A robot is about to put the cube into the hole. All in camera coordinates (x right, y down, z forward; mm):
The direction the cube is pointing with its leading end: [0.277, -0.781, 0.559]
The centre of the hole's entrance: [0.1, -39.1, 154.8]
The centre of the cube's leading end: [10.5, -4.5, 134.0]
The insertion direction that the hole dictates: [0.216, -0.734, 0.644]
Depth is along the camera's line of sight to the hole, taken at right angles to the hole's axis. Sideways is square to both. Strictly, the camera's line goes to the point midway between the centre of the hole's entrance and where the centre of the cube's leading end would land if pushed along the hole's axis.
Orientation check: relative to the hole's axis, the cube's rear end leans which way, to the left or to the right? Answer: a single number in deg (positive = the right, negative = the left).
-3

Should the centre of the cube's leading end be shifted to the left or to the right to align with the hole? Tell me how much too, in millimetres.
19.7 mm left

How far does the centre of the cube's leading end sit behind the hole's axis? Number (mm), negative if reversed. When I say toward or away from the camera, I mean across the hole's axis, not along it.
3.3

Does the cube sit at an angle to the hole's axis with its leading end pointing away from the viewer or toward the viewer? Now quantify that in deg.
6° toward
